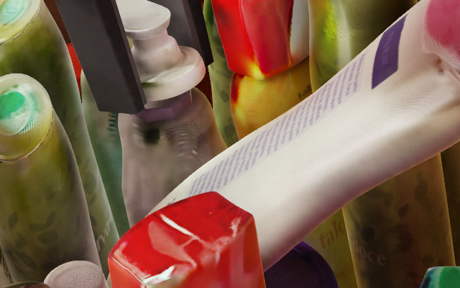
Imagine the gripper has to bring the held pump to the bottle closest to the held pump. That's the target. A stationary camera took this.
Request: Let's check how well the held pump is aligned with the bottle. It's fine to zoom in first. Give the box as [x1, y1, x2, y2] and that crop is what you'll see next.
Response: [90, 0, 240, 150]
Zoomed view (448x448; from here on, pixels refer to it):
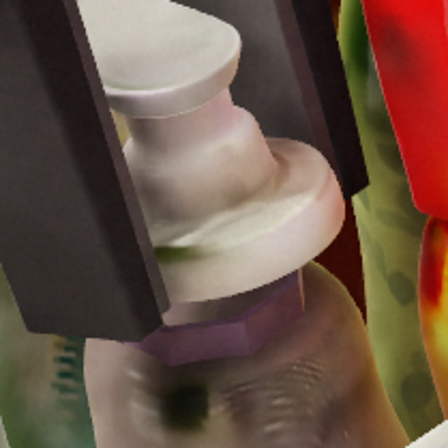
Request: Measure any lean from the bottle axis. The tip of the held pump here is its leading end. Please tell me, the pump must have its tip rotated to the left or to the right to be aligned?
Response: To the left.
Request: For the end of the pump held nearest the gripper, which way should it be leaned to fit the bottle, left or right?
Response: right
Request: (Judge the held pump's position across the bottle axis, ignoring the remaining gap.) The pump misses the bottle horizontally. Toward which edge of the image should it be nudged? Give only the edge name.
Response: left
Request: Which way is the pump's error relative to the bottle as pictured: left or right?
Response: Right
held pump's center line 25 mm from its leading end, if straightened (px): (195, 73)
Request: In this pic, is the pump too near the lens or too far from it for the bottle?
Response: Too near
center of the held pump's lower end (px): (228, 243)
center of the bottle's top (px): (203, 274)
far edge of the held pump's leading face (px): (219, 192)
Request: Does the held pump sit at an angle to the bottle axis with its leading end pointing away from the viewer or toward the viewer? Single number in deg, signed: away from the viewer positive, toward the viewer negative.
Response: -6.4
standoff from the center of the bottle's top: 6.6 mm
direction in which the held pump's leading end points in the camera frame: [0.24, 0.84, 0.49]
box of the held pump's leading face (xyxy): [112, 183, 346, 306]
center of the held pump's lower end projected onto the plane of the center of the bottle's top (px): (237, 286)
